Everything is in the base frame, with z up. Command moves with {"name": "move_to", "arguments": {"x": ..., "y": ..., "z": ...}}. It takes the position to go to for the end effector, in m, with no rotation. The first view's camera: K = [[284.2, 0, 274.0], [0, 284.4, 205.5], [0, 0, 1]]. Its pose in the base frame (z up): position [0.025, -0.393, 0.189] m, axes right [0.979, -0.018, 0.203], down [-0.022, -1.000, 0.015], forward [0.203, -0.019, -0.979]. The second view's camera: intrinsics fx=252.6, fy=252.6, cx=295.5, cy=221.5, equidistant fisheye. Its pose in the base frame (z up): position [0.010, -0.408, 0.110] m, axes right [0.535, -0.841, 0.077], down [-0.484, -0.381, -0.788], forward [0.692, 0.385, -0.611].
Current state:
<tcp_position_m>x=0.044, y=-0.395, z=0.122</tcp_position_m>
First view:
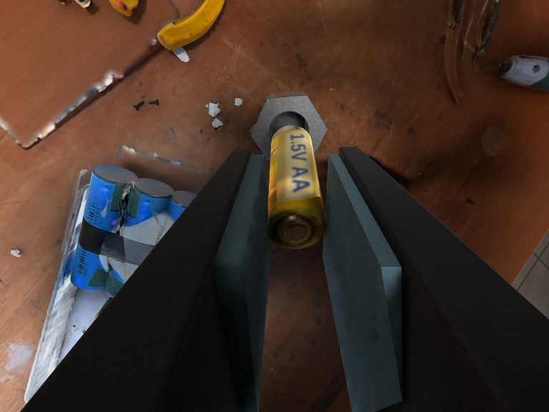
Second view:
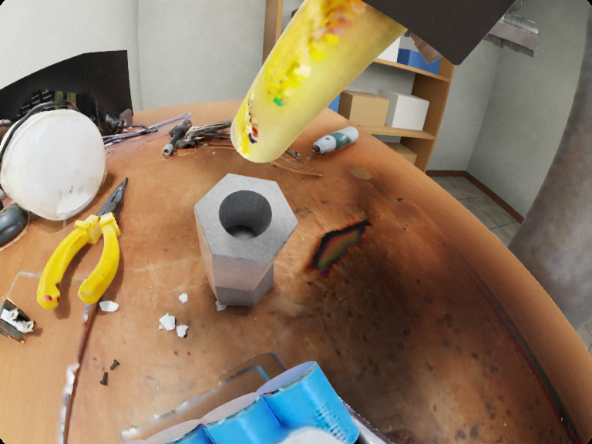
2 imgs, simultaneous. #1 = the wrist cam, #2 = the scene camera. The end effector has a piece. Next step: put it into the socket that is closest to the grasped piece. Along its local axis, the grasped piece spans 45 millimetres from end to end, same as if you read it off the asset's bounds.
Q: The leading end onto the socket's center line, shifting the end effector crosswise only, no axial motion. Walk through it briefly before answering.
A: Now at x=0.044, y=-0.395, z=0.122
Move by x=0.000, y=-0.002, z=-0.001
x: 0.044 + 0.000 = 0.044
y: -0.395 - 0.002 = -0.397
z: 0.122 - 0.001 = 0.121
Answer: {"name": "move_to", "arguments": {"x": 0.044, "y": -0.397, "z": 0.121}}

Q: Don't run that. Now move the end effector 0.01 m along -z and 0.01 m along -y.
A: {"name": "move_to", "arguments": {"x": 0.044, "y": -0.405, "z": 0.112}}
